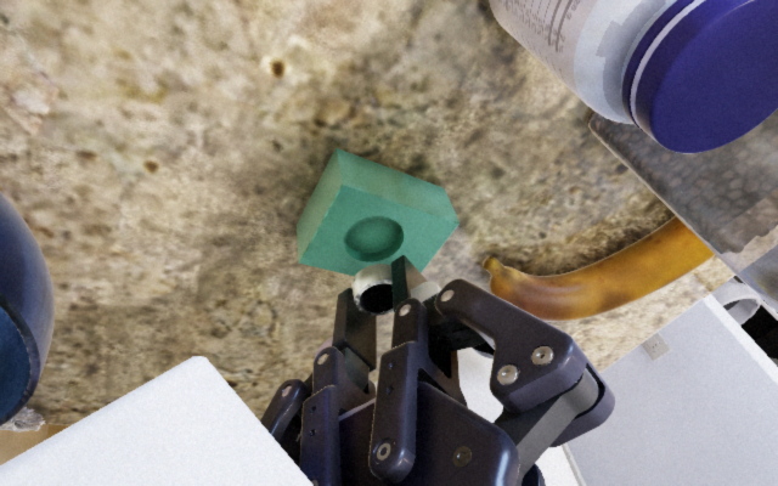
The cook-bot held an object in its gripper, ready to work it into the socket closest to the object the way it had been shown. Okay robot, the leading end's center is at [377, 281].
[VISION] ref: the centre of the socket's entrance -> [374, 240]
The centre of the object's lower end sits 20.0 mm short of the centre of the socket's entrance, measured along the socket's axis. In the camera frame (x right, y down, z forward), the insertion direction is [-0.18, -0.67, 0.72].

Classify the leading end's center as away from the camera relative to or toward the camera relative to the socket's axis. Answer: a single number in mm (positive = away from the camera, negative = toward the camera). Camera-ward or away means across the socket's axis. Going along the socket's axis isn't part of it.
+8

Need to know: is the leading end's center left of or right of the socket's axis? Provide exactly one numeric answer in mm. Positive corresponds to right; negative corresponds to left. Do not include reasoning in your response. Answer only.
-3

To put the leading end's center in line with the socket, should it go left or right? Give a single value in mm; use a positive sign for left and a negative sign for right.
-3
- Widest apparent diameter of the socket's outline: 61 px
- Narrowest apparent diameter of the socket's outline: 44 px
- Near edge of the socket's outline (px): [369, 217]
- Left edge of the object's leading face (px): [352, 287]
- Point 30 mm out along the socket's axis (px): [384, 285]
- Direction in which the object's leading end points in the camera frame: [-0.17, -0.66, 0.73]
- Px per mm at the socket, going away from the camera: 1.5
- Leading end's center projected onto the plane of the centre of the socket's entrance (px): [370, 252]
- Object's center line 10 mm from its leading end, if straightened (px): [380, 297]
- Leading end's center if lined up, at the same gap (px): [380, 269]
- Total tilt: 1 degree
